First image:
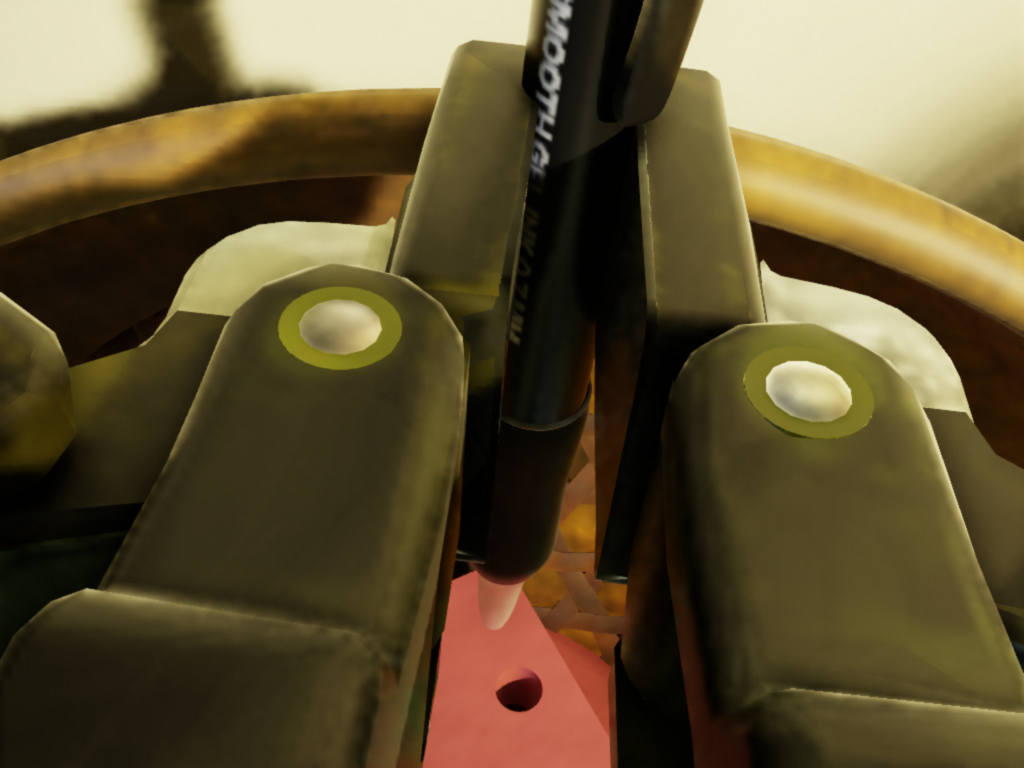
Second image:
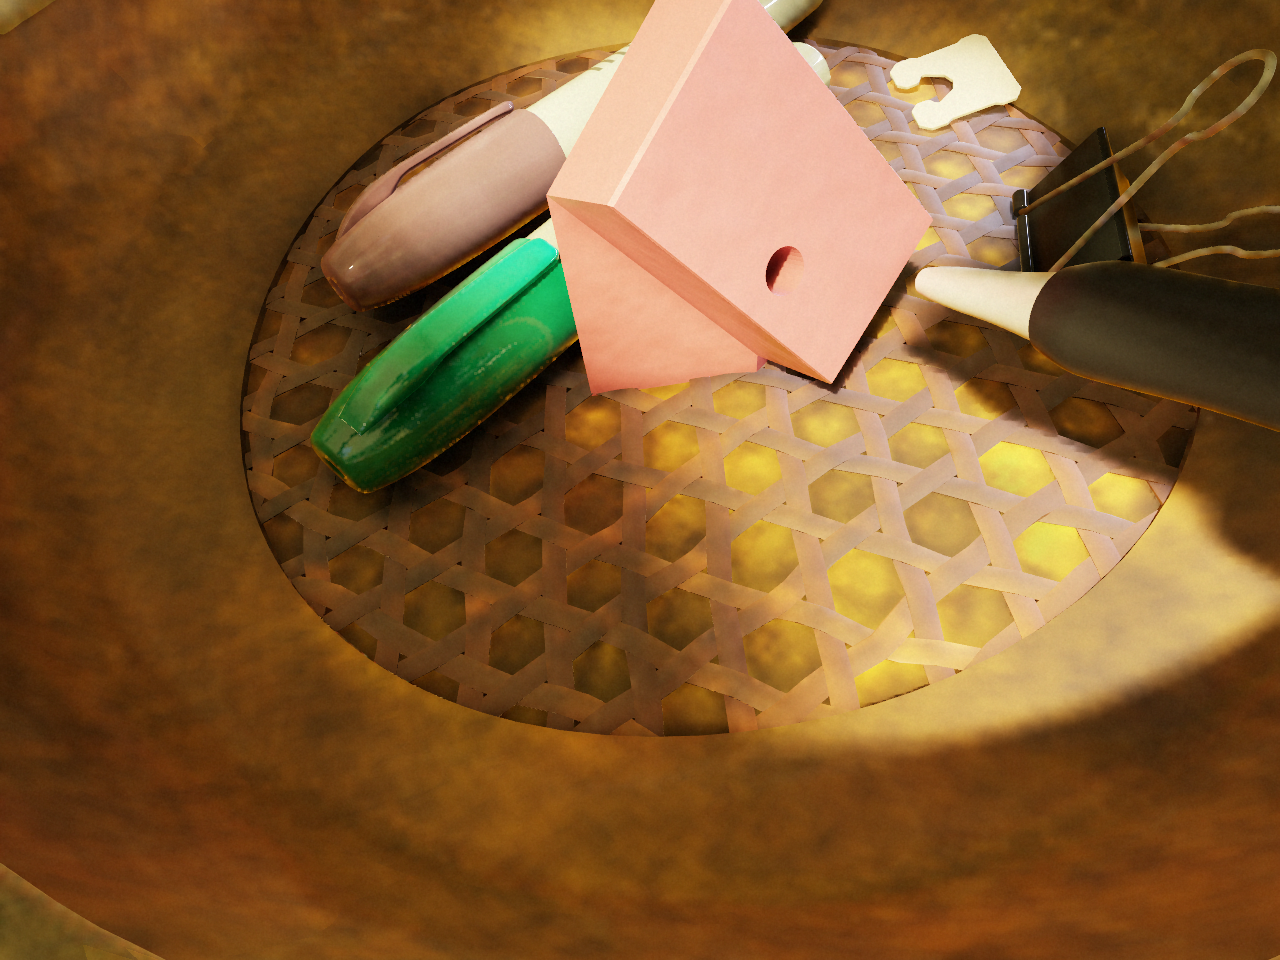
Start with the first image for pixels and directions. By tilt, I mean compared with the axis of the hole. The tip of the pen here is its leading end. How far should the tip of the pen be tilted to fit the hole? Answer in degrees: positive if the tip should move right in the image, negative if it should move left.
+2°
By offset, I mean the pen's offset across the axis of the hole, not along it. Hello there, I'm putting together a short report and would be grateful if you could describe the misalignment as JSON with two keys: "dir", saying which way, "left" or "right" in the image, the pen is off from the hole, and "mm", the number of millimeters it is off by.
{"dir": "left", "mm": 4.6}
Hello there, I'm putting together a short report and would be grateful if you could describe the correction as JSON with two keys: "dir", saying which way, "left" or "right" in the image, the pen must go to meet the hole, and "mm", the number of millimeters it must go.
{"dir": "right", "mm": 4.6}
